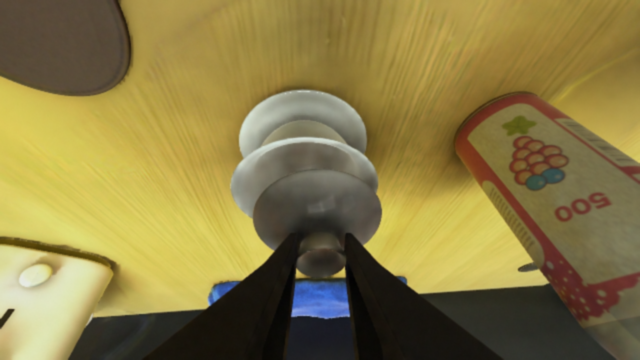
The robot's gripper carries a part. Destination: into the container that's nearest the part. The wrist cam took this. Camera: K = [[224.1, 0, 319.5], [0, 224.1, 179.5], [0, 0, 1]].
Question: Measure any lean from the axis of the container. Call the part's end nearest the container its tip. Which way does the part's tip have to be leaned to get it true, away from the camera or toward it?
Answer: Toward
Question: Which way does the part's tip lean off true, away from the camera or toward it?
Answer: Away
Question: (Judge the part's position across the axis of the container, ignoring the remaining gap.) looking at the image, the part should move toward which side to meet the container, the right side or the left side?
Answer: the left side
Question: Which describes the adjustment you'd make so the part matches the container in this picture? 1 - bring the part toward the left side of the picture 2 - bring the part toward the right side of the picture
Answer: 1
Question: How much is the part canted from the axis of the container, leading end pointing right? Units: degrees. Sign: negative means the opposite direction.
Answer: 1
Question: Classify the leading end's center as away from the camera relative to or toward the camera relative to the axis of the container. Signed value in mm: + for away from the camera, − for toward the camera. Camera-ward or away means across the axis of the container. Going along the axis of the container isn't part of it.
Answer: 5.9
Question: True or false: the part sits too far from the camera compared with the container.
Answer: True
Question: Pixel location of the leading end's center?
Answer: (318, 220)
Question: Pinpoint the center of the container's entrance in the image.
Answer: (306, 195)
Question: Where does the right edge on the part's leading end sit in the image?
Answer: (380, 216)
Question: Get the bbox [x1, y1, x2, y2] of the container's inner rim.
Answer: [236, 142, 372, 229]
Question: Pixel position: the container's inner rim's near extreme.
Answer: (301, 141)
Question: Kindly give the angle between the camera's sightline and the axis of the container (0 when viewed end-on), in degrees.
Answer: 52°
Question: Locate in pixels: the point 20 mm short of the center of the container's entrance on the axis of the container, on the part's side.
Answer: (307, 224)
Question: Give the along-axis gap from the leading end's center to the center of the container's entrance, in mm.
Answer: 14.5 mm
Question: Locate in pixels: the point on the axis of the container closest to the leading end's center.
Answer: (306, 215)
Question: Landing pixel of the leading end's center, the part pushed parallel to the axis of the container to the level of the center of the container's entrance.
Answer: (316, 200)
